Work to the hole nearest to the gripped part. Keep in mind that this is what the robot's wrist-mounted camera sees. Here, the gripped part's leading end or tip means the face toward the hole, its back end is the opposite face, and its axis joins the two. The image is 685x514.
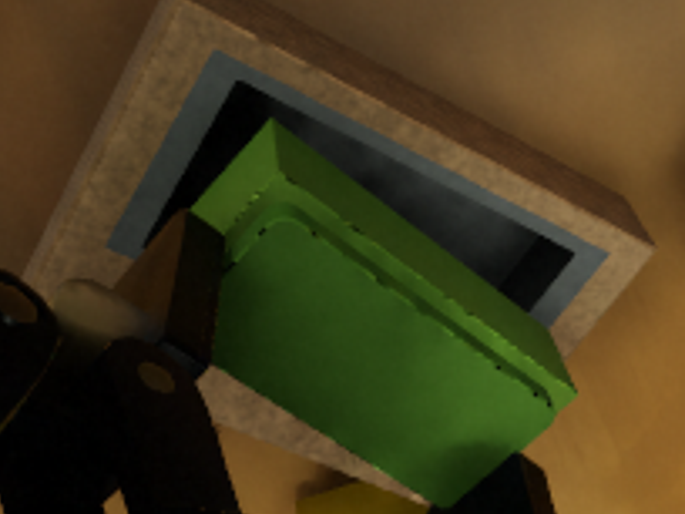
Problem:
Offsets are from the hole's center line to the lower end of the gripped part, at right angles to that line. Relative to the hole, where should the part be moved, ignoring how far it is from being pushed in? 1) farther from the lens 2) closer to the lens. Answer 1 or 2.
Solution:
2

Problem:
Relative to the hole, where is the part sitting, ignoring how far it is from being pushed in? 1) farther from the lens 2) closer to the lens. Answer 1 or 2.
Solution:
1

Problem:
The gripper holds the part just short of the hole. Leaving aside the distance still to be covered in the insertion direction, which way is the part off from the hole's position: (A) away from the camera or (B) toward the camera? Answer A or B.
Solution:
A

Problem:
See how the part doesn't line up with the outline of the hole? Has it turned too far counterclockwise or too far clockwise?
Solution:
clockwise

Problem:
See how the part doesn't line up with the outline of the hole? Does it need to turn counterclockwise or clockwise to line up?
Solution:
counterclockwise

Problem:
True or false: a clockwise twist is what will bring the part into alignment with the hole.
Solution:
False

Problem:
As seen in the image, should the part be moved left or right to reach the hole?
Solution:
Right

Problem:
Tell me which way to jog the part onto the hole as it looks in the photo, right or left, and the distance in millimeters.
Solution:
Right, 2.5 millimeters

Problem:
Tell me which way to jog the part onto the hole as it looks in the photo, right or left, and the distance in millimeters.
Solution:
Right, 2.5 millimeters
